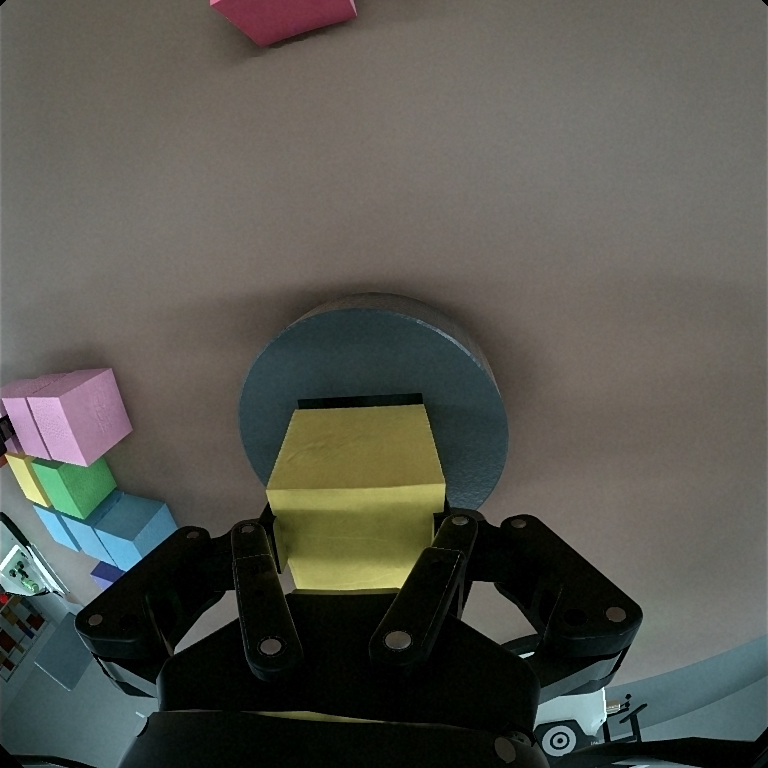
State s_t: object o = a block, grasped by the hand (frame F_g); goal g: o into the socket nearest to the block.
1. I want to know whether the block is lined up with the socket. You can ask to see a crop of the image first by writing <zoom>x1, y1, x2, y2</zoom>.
<zoom>260, 340, 520, 600</zoom>
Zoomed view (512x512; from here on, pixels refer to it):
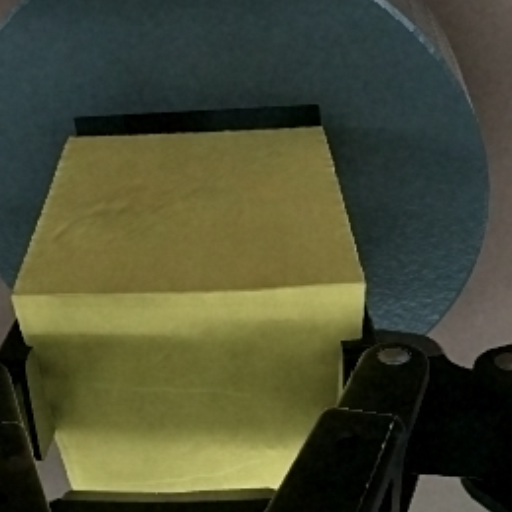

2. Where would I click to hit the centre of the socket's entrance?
(207, 215)

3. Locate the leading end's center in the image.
(202, 232)

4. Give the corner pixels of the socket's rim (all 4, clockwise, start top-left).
(71, 116), (319, 104), (334, 302), (118, 301)

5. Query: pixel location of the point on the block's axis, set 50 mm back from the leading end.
(197, 374)

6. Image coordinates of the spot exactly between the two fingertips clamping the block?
(202, 317)

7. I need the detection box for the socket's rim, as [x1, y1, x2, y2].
[71, 104, 334, 302]

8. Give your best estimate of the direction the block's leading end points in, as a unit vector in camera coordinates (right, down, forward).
[-0.03, -0.42, 0.91]

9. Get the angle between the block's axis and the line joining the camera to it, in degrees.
36°

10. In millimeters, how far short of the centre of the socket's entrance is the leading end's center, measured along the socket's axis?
8 mm

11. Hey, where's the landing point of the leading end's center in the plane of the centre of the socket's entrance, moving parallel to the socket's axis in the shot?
(207, 215)

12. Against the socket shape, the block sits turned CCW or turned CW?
CW

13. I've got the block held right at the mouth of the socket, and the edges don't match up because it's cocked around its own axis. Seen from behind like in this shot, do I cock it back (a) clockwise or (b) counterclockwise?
b

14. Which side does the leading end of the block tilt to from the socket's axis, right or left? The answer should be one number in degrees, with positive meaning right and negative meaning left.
-9

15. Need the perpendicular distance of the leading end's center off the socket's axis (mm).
0 mm
